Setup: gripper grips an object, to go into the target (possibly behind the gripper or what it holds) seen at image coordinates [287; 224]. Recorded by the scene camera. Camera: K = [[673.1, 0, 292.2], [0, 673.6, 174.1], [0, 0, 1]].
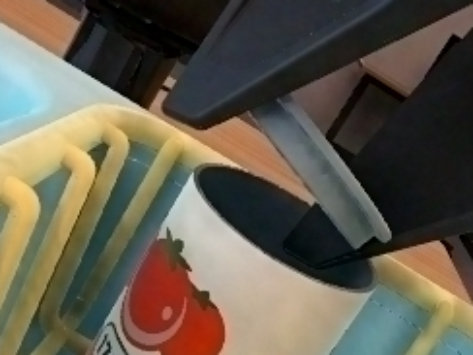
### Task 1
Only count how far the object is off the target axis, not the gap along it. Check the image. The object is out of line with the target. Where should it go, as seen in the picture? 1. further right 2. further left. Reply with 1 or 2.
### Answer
1
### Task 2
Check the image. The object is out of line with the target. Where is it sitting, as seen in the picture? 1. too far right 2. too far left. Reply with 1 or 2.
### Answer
2
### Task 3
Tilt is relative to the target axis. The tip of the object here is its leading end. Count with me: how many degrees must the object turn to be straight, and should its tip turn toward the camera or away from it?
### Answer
14 degrees, away from the camera.
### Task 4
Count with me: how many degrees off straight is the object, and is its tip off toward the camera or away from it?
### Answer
14 degrees, toward the camera.
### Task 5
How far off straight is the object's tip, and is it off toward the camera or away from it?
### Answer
14°, toward the camera
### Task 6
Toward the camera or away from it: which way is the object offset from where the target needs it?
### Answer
Toward
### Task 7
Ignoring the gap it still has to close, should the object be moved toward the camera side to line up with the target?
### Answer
No
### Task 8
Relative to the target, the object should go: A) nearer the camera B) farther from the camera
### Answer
B
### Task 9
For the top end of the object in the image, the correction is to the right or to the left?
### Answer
left
